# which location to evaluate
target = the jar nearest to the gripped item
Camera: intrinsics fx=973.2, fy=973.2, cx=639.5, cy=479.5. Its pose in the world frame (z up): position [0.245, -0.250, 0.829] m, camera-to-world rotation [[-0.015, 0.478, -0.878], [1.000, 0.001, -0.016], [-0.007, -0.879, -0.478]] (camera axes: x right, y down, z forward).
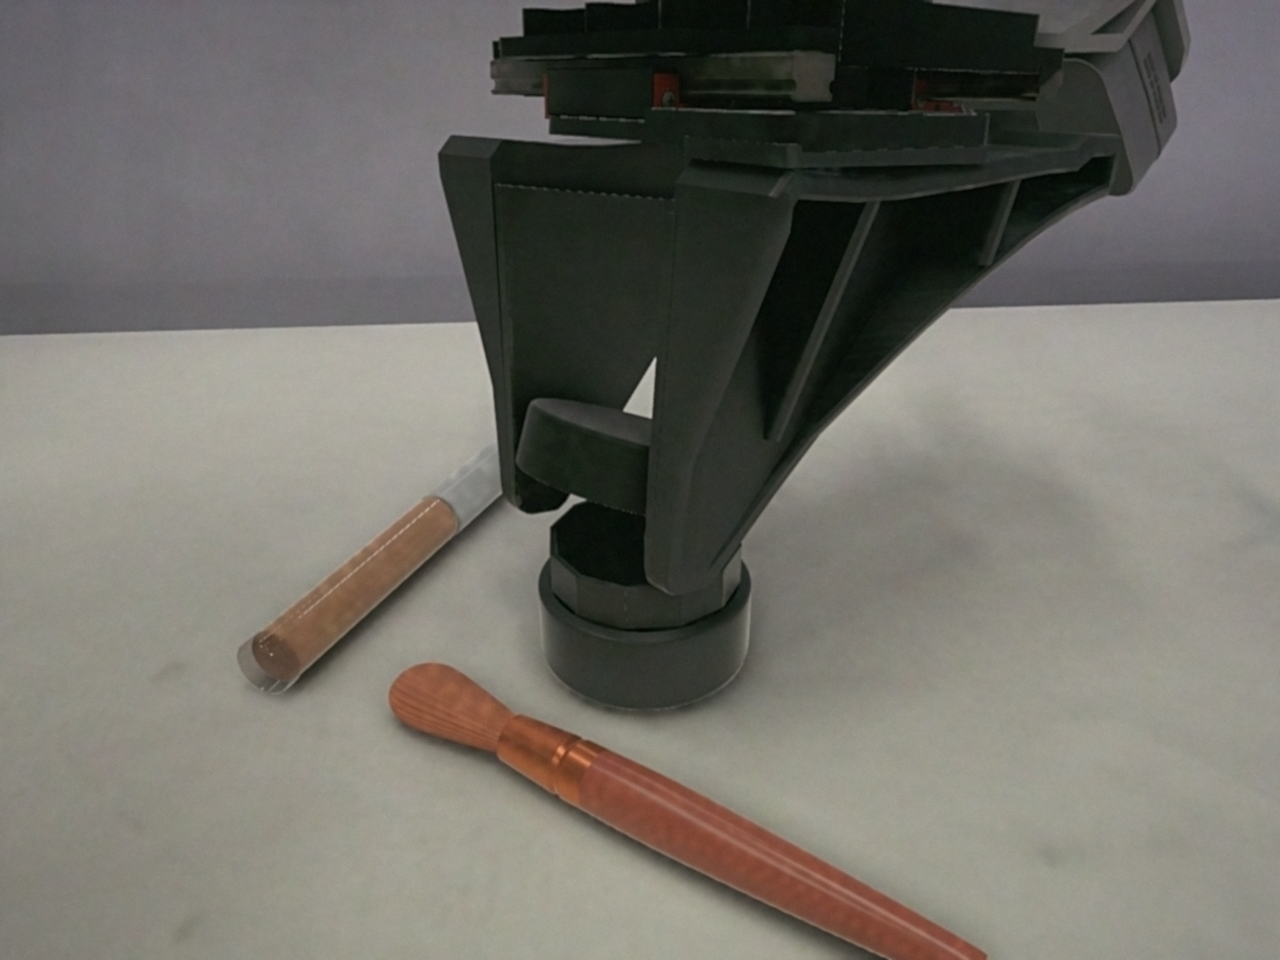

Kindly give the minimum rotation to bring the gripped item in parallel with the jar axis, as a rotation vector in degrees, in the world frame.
[15, 18, 0]
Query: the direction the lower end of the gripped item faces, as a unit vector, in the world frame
[0.31, -0.25, -0.92]
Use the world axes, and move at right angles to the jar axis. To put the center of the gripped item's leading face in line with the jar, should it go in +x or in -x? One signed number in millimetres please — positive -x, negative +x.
-0.6
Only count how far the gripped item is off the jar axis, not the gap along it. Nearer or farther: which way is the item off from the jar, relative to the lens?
Farther
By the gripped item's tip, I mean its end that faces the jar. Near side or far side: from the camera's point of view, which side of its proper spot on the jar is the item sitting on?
Far side
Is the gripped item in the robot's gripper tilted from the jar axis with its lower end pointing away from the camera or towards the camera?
towards
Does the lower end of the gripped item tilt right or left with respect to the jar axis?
left
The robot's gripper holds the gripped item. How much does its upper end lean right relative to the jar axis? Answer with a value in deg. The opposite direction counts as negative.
15
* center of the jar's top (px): (644,535)
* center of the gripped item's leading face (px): (627,488)
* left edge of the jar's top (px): (547,536)
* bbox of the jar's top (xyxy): [548, 489, 740, 590]
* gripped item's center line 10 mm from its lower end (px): (639,443)
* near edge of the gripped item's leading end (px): (636,515)
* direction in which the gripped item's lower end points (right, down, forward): [-0.25, 0.95, 0.17]
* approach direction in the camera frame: [0.01, 0.88, 0.48]
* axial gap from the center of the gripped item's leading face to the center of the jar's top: 11.1 mm
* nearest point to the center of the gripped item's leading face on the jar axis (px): (643,490)
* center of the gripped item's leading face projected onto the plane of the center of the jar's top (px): (627,534)
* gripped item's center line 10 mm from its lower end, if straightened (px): (626,446)
